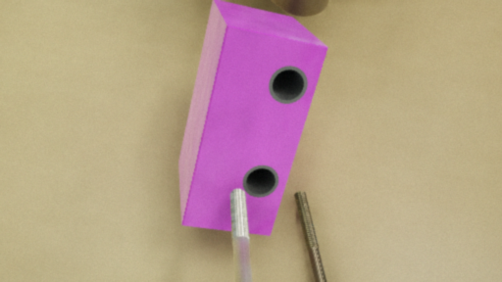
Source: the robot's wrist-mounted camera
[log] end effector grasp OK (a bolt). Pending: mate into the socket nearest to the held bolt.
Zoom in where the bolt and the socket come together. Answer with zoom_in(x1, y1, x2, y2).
zoom_in(190, 152, 320, 282)
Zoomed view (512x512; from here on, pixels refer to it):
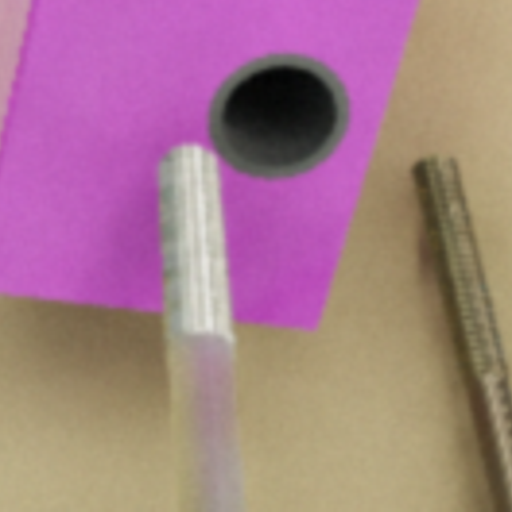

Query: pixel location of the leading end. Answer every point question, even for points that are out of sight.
[188, 166]

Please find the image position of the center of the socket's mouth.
[279, 117]

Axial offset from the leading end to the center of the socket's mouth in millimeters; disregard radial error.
3 mm

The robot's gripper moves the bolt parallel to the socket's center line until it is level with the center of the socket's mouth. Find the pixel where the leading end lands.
[183, 148]

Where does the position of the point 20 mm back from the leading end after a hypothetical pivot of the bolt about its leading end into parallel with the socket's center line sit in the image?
[225, 312]

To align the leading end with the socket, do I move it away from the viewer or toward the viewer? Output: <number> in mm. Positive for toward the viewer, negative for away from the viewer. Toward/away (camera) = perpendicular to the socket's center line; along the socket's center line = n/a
0

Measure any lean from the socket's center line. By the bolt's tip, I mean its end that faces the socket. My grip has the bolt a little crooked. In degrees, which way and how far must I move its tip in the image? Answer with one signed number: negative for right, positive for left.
5.5°

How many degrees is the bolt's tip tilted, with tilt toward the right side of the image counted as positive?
5.5°

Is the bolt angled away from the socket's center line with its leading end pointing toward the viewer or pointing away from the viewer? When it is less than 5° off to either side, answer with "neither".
neither
